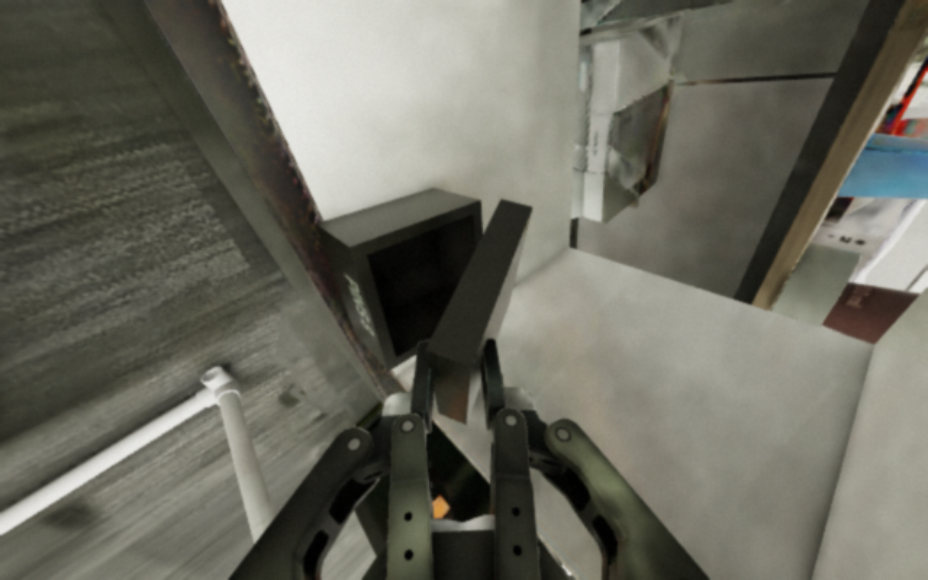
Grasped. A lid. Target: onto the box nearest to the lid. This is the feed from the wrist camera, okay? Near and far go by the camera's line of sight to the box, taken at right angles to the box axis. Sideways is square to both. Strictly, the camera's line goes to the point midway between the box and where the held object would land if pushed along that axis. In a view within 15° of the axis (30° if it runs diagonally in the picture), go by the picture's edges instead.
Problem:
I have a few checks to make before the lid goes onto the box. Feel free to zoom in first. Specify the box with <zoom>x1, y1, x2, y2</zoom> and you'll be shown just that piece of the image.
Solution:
<zoom>220, 130, 620, 530</zoom>
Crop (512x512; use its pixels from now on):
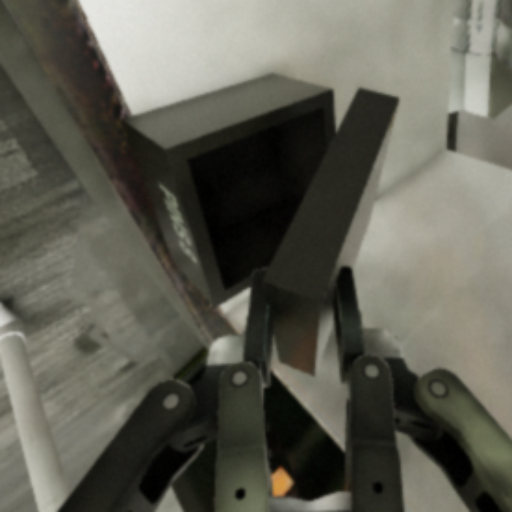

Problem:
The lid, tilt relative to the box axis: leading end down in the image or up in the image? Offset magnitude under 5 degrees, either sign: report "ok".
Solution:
down

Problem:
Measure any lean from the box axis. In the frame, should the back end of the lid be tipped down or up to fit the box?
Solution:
down

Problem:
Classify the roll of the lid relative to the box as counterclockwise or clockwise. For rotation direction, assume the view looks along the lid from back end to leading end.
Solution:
counterclockwise

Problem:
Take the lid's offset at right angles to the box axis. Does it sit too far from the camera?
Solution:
No.

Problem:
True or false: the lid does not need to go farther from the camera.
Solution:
False

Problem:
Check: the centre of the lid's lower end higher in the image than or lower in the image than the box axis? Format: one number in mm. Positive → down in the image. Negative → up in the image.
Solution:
3.3

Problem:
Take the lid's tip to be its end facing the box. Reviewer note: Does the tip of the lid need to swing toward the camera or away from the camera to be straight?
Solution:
The tip needs to swing 29° away from the camera.
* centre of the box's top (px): (273, 199)
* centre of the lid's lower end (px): (316, 234)
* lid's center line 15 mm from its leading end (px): (346, 245)
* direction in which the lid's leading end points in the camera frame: [-0.93, -0.30, 0.20]
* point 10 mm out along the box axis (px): (284, 206)
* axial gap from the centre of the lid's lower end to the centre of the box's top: 44.8 mm
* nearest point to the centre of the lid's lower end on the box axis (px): (326, 233)
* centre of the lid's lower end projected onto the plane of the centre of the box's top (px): (263, 200)
